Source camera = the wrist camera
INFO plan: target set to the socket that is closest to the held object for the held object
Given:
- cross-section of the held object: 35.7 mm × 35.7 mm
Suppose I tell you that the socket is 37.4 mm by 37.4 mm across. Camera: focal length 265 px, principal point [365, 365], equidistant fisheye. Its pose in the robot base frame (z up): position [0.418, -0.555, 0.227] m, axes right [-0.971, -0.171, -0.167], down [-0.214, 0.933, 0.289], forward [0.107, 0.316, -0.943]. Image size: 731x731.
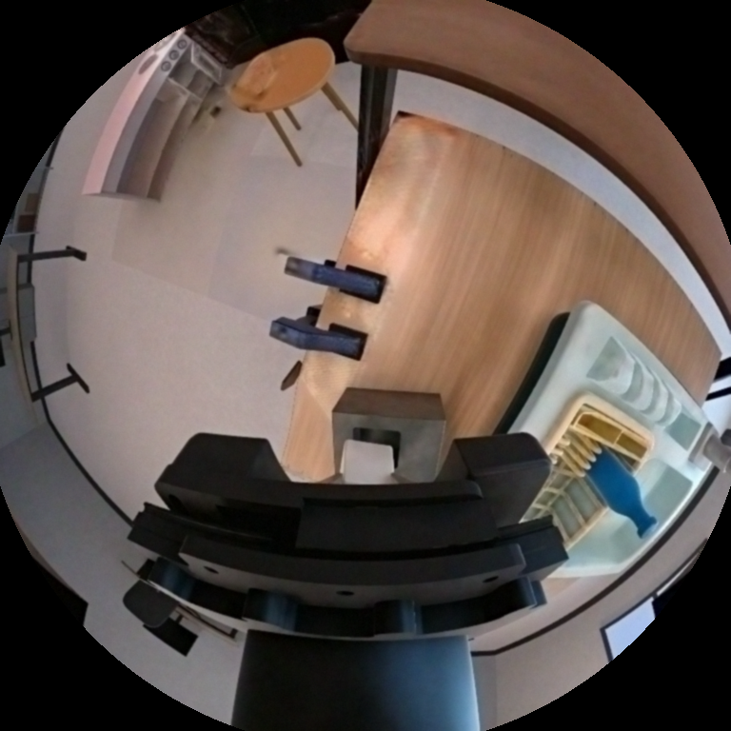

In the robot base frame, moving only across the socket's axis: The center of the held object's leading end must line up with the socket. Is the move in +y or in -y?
-y
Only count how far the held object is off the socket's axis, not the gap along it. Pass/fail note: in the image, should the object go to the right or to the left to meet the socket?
To the right
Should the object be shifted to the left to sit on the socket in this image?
No
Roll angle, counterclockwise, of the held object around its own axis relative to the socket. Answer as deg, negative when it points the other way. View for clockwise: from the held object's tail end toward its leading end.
-8
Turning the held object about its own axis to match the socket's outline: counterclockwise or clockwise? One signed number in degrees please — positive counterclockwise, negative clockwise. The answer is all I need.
8
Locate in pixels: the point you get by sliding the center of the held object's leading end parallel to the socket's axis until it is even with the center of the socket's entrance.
[368, 451]
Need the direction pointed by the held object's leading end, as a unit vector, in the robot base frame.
[0.12, 0.24, -0.96]
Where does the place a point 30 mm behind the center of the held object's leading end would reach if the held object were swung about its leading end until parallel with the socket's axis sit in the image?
[357, 490]
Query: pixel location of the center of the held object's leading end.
[365, 463]
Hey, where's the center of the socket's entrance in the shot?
[375, 449]
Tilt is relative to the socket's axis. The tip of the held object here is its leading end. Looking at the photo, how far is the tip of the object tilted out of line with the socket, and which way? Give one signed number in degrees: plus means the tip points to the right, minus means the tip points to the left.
-7°
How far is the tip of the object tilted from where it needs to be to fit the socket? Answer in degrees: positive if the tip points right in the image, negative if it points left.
-7°
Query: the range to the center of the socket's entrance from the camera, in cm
21.5 cm
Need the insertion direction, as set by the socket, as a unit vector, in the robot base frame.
[0.00, 0.00, -1.00]
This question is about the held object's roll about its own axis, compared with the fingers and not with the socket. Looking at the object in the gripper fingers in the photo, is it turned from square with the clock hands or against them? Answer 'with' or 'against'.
with
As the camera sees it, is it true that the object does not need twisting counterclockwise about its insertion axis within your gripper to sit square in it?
No
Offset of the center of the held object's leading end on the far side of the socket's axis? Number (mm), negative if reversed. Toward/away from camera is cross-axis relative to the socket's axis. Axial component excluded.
4.0
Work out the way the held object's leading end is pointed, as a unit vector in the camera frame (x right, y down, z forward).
[0.00, -0.08, 1.00]
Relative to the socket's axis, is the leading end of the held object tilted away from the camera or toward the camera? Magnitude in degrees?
Away, 14 degrees
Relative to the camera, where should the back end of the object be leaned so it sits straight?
Away from the camera
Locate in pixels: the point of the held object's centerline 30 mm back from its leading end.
[365, 482]
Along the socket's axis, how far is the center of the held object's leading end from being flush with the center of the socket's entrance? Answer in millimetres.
16.4 mm
